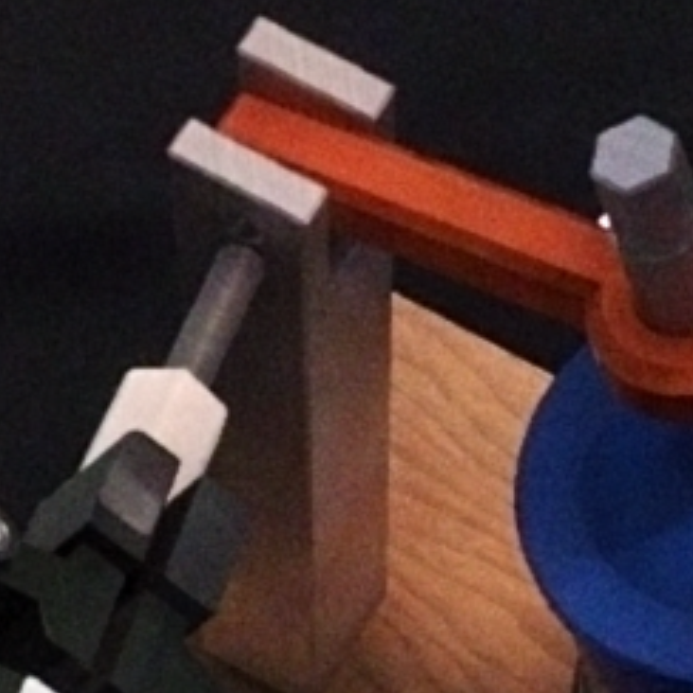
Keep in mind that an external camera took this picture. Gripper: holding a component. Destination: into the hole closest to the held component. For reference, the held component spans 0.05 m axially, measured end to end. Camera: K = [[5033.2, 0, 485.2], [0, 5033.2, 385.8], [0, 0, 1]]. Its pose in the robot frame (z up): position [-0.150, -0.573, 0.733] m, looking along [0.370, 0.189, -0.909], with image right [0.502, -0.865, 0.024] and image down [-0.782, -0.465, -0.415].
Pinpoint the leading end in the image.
[243, 258]

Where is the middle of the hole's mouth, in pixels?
[237, 224]

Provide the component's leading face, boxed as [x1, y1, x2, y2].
[219, 240, 266, 277]

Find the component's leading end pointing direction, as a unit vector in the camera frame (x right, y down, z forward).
[0.26, -0.65, 0.72]

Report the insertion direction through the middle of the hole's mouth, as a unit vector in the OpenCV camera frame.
[0.50, -0.78, 0.37]

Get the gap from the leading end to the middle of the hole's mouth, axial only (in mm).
3 mm

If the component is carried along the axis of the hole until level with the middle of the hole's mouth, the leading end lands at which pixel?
[255, 240]

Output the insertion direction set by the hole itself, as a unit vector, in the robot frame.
[1.00, 0.00, 0.00]

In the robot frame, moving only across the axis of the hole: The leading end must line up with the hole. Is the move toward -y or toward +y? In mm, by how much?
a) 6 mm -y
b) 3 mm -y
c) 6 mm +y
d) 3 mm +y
d

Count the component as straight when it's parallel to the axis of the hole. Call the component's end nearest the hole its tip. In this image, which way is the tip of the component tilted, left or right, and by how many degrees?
Left, 6 degrees

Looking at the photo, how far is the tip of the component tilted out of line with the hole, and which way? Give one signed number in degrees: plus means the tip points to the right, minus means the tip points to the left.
-6°

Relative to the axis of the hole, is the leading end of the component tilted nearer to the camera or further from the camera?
Further

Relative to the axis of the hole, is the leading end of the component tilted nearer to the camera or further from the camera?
Further

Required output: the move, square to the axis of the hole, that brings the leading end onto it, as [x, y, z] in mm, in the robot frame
[0.0, 2.7, 1.7]

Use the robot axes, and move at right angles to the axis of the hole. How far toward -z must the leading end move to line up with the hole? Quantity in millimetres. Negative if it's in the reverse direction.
-2

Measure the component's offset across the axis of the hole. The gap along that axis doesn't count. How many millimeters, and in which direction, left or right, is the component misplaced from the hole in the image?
3 mm, right
